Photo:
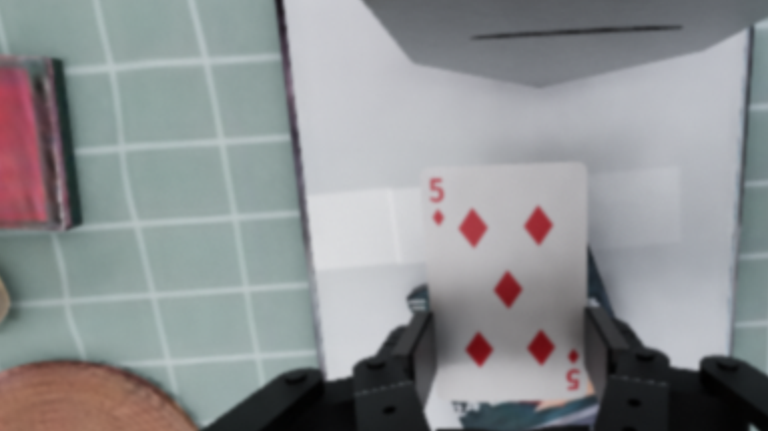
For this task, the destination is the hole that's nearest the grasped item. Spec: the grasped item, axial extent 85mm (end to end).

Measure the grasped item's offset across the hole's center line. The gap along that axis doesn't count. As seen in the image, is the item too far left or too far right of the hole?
Too far left
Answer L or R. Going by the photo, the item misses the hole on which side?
L
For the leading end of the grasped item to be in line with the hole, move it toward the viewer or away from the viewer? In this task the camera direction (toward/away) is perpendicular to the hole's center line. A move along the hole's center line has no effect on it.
toward
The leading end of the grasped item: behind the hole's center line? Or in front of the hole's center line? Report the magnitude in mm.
17.0 mm behind
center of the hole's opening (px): (577,31)
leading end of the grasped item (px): (503,164)
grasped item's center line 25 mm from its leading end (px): (506,238)
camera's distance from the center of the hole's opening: 12.8 cm
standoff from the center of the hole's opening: 34.6 mm
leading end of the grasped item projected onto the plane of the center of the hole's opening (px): (498,53)
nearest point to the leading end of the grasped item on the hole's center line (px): (579,161)
